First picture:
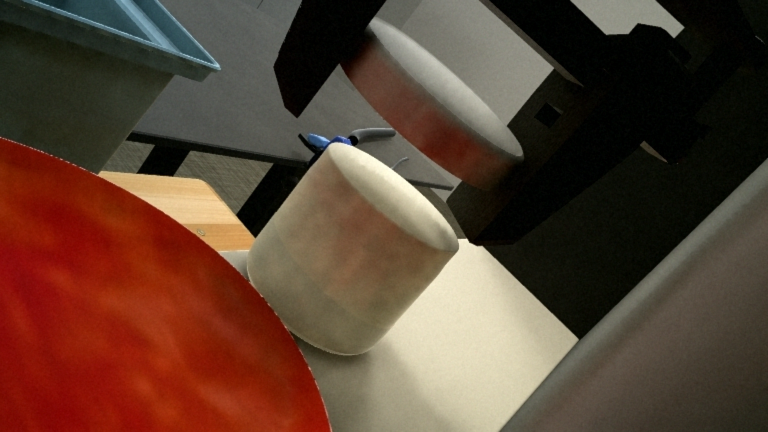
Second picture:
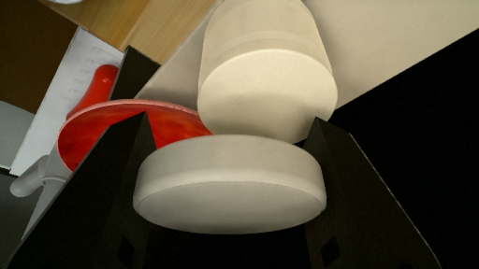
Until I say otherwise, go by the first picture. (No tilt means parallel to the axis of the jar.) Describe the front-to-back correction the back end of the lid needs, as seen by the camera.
Leaning away from the camera
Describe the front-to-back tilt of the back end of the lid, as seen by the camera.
Leaning toward the camera
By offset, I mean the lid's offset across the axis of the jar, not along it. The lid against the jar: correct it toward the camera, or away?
away
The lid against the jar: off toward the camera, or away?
toward the camera
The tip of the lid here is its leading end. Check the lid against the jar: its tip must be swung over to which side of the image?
Right
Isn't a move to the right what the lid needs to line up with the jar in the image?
Yes
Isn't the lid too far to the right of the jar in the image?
No
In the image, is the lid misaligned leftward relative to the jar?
Yes
